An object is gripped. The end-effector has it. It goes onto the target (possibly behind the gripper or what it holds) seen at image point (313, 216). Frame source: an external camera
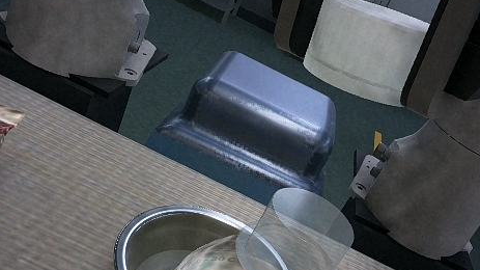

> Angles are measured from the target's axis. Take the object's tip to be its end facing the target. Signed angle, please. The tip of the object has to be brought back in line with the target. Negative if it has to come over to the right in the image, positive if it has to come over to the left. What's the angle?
9.3°

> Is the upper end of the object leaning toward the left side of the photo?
Yes

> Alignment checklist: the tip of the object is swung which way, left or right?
right

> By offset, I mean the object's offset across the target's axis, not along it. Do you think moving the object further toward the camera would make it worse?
No

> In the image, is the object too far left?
Yes

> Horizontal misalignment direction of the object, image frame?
left

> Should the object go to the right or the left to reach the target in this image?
The right
